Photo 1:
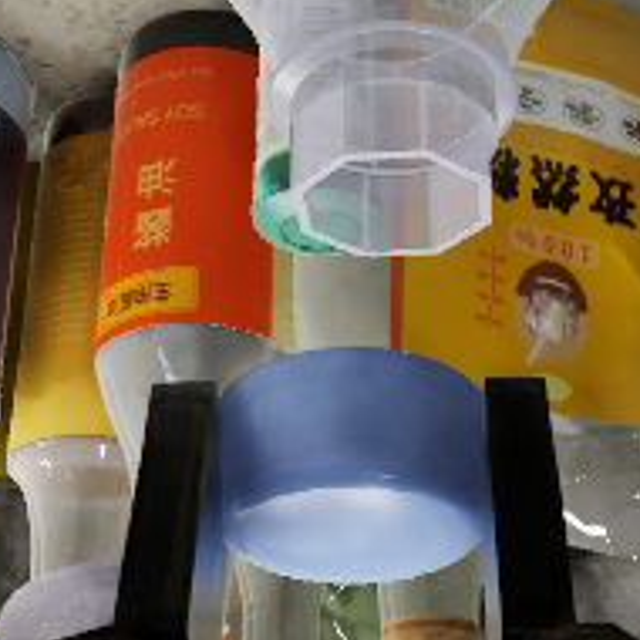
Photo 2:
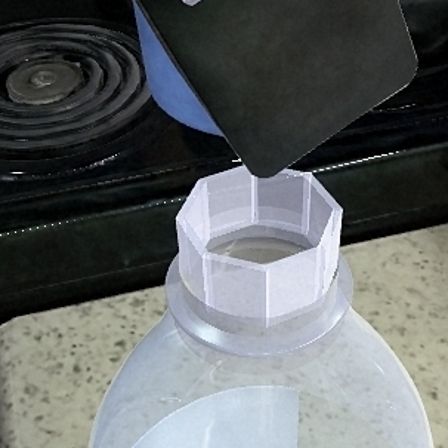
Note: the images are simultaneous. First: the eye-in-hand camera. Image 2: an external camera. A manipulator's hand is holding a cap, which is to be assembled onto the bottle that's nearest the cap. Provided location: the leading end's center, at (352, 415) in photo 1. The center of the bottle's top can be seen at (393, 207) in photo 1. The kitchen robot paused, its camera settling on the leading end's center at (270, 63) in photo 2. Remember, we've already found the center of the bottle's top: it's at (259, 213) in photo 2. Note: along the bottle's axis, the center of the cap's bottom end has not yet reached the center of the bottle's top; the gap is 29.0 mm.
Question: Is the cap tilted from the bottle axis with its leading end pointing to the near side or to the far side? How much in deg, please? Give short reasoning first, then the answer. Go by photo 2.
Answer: If it were straight, the cap would be seen about 60° from end-on
It's seen about 58° from end-on
Its rear end leans 60 - 58 = 2° to the near side, so its leading end points to the far side
Answer: far side, 2°
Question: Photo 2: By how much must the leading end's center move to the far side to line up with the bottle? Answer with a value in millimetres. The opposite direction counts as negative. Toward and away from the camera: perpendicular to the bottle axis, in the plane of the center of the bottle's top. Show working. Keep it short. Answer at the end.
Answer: Photo 2: leading end at (270, 63), bottle at (259, 213)
Photo 1: leading end at (352, 415), bottle at (393, 207)
Let g be the gap along the axis, d the offset away from photo 2's camera, and s the offset to the right in photo 2
s ≈ 1.7 mm
In photo 2 it looks 19.0 mm out along the axis: 0.76 g + 0.65 d - 0.01 s = 19.0
In photo 1 it looks -5.1 mm across the axis (right is positive): 0.92 d - 0.39 s = -5.1
Solving: g = 29.1 mm, d = -4.8 mm
Answer: 4.8
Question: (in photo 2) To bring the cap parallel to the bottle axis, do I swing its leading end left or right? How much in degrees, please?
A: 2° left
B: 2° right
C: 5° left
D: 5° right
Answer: C
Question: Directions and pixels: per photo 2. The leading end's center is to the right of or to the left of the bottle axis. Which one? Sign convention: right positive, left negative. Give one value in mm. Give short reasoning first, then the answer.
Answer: Leading end at (270, 63), bottle at (259, 213)
Gap along the axis ≈ 29.0 mm
Pushed straight on, it lands at (270, 233)
Its miss has a component of 10.7 px right
Scale that way ≈ 6.3 px/mm
Offset = 10.7 / 6.3 = 1.7 mm
Answer: 1.7
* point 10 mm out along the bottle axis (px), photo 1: (394, 275)
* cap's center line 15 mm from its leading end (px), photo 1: (352, 533)
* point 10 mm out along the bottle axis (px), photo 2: (258, 162)
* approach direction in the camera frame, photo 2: [0.00, 0.66, 0.75]
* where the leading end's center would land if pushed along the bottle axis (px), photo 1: (353, 206)
